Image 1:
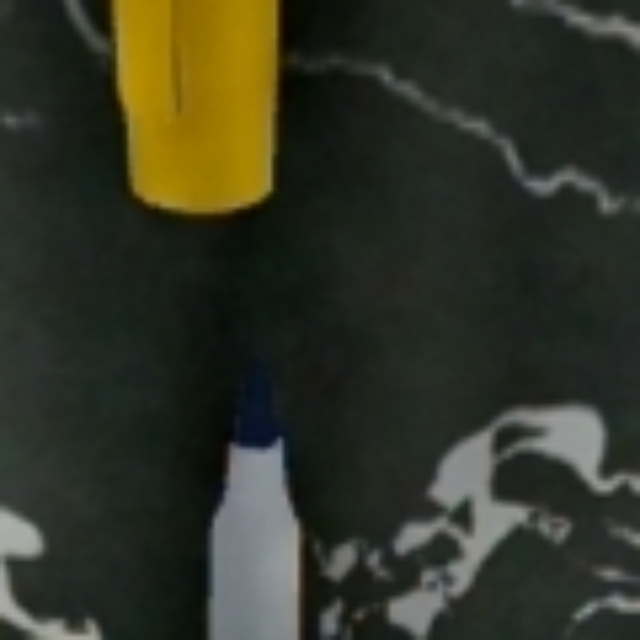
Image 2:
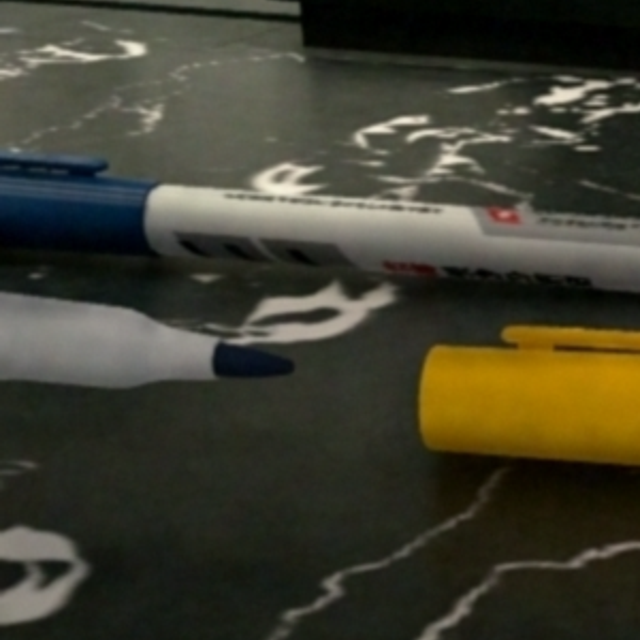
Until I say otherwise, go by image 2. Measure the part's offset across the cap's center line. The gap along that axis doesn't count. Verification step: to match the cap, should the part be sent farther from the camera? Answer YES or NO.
YES
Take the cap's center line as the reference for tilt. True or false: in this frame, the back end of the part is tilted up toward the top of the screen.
True
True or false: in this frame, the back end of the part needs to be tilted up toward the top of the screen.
False
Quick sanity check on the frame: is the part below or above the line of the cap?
Above
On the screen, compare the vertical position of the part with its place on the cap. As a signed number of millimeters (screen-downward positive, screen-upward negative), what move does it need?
+2.2 mm
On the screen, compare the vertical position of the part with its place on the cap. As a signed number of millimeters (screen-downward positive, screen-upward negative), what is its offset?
-2.2 mm
